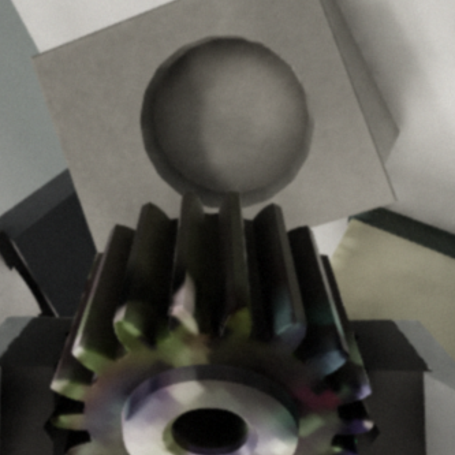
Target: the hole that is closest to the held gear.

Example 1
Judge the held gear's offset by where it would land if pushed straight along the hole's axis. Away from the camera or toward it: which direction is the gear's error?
Away from the camera.
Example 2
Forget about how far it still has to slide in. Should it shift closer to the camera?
Yes
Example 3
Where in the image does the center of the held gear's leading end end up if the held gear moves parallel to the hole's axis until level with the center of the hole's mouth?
(227, 219)
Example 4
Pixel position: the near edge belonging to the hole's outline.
(253, 39)
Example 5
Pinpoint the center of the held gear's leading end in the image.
(211, 287)
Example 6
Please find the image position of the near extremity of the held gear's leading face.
(256, 195)
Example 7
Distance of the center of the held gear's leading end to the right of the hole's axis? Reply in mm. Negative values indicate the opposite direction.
11
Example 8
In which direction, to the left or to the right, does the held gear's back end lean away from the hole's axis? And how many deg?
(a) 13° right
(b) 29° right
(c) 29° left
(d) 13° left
a
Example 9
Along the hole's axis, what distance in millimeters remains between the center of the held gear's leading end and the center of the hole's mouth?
Can't tell exactly when looking along the axis: roughly 32 to 46 mm. A side view would help.
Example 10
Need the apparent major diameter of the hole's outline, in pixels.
176
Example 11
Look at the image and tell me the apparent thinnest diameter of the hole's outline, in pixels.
171
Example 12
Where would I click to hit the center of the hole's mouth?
(224, 122)
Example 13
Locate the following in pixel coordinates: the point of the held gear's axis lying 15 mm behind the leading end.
(210, 359)
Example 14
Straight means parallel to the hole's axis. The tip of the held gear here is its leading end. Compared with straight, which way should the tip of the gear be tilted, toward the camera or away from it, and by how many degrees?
Away from the camera, 17°
